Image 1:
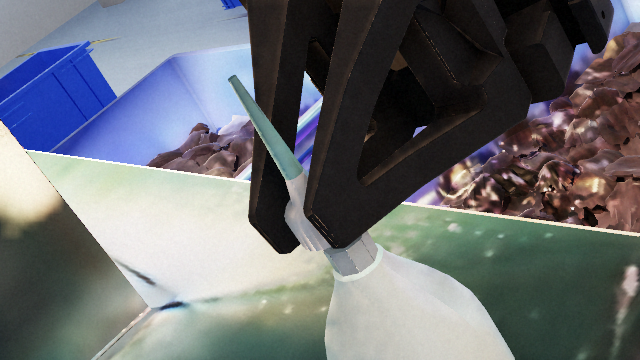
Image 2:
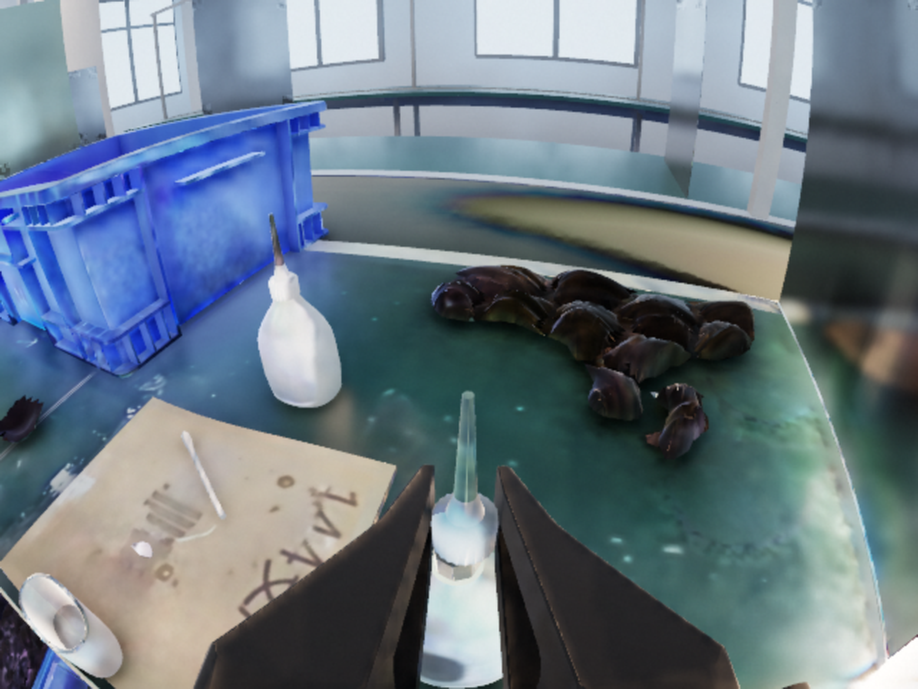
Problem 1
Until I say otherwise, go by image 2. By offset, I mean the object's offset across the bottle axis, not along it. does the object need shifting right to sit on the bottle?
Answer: no
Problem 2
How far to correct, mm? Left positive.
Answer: 2 mm
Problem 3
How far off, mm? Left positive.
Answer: -2 mm
